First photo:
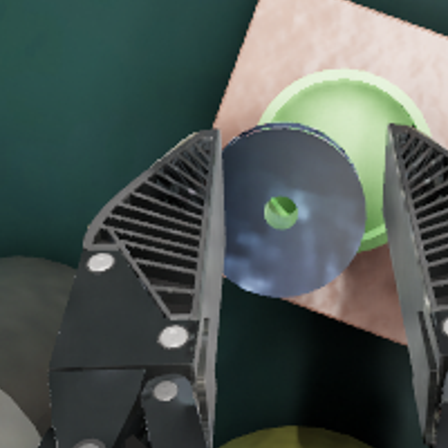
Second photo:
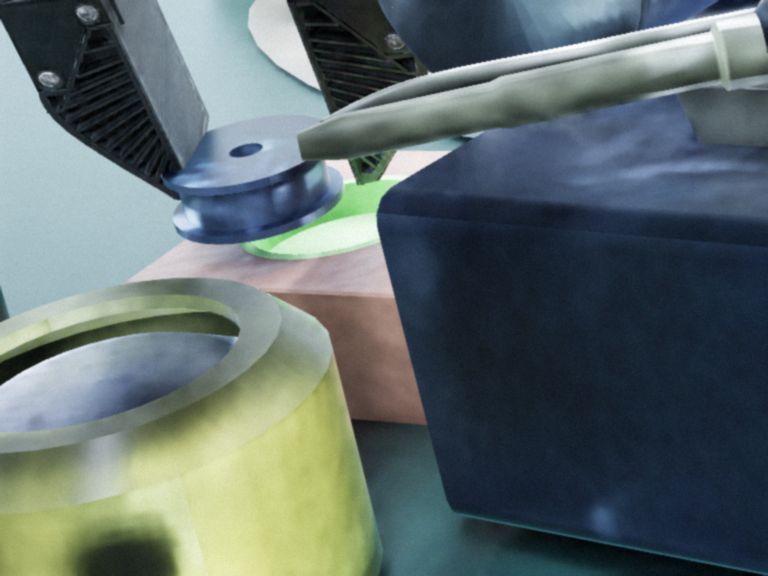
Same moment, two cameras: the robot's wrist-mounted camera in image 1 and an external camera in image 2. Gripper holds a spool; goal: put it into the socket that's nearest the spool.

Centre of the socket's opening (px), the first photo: (342, 161)
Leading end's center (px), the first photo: (282, 200)
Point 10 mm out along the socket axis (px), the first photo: (343, 165)
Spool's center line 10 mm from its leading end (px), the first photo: (281, 209)
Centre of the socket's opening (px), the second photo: (339, 216)
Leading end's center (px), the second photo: (259, 206)
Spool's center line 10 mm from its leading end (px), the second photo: (249, 166)
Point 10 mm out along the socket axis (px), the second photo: (330, 176)
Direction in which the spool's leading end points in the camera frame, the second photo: [0.21, 0.89, 0.41]
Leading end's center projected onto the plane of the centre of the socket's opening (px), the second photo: (268, 239)
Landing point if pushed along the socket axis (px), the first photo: (284, 195)
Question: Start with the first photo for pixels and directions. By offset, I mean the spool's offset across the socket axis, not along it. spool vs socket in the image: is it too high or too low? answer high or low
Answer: low
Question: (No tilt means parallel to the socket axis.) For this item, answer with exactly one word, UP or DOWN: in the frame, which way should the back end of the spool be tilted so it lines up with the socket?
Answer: UP
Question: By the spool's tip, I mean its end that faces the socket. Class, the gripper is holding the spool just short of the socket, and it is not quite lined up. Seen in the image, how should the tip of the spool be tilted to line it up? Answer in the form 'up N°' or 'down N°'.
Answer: down 2°
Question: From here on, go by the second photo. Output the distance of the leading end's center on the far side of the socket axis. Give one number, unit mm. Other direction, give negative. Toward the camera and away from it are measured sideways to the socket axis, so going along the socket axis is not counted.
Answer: -3
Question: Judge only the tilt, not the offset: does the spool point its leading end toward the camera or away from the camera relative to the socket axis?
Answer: Away
